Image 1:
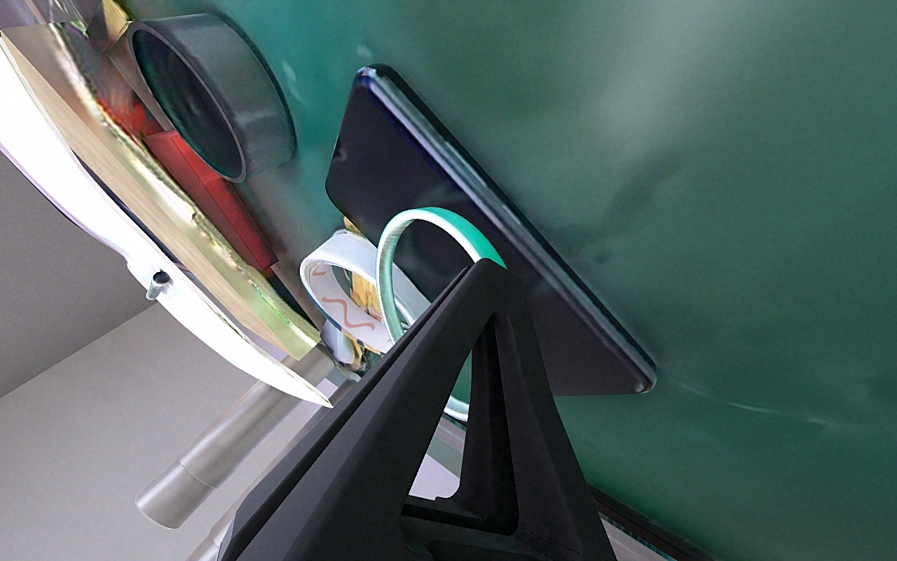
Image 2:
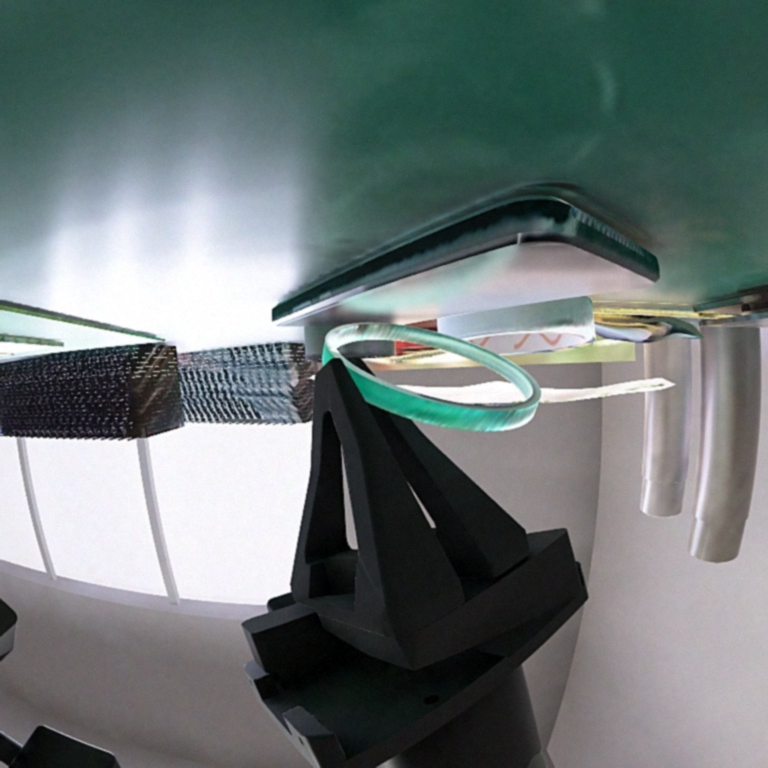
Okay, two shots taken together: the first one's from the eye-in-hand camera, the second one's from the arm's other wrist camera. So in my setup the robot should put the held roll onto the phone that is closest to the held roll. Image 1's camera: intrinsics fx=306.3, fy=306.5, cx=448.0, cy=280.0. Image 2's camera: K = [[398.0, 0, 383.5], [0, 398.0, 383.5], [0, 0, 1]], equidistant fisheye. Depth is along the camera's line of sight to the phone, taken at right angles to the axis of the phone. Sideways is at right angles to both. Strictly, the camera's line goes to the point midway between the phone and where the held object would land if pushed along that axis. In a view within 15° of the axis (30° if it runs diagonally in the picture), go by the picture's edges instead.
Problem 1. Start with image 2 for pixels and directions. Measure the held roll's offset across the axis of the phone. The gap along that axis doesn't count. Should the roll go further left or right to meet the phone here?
left

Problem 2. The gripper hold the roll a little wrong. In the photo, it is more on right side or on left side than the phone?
Right side

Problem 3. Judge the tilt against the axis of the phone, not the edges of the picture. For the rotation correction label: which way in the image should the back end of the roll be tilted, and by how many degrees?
Right, 17°

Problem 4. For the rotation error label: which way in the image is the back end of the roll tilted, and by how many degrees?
Left, 17°

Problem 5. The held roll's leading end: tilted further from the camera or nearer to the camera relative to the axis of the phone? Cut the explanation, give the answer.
Nearer

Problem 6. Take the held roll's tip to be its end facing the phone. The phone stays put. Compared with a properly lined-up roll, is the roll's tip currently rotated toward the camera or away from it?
The tip is rotated 18° toward the camera.

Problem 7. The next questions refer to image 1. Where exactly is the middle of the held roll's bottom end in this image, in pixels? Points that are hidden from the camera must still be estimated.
(442, 312)

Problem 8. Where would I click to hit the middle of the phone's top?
(465, 278)

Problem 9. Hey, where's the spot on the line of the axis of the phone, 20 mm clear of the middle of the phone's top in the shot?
(440, 309)

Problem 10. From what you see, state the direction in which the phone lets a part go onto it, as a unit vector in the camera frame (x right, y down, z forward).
[0.54, -0.62, 0.58]

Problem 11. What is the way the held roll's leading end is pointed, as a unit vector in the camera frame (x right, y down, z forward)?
[0.76, -0.26, 0.60]

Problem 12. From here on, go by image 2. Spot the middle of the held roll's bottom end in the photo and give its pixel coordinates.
(435, 357)

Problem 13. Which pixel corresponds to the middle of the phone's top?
(428, 304)

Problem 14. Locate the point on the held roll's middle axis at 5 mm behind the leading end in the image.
(432, 369)

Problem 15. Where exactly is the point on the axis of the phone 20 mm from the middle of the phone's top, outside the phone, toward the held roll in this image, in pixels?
(431, 357)

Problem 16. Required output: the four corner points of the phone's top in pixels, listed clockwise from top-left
(268, 327), (548, 232), (666, 286), (392, 327)

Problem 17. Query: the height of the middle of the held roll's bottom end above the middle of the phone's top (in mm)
20.1 mm

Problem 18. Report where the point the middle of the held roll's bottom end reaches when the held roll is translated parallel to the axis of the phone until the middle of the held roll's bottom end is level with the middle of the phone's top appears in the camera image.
(432, 304)

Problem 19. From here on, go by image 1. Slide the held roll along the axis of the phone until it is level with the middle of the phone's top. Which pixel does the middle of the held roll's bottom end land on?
(467, 281)

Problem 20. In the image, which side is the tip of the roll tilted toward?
Right

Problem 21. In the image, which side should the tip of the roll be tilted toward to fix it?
Left
